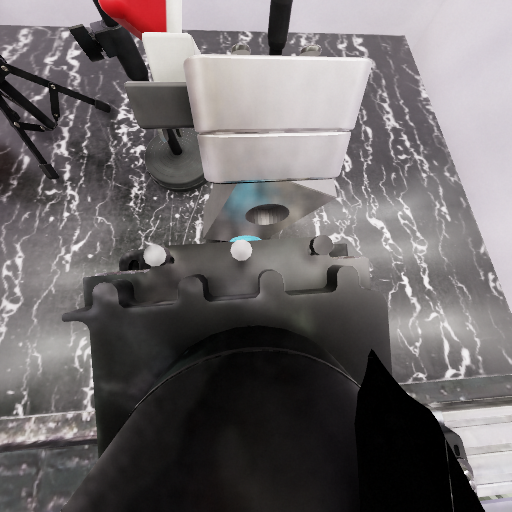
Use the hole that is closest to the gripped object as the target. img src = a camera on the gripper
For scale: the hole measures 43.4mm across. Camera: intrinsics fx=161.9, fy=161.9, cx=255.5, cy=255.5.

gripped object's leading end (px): (245, 242)
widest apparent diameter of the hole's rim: 44 px
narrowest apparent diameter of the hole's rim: 20 px
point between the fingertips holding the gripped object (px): (251, 349)
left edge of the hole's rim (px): (245, 217)
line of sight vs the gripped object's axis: 64.7°
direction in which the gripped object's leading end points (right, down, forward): [-0.07, -0.94, 0.35]
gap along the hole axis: 22.5 mm
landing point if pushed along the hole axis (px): (244, 221)
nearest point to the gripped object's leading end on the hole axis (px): (268, 237)
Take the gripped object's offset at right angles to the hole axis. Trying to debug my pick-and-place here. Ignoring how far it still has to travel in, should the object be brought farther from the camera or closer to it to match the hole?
Closer
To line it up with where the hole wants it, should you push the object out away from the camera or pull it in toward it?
Pull in
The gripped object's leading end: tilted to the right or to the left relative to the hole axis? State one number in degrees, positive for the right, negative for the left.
-0.6
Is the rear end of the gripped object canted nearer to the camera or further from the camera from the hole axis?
nearer
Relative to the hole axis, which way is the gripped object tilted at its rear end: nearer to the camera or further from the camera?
nearer
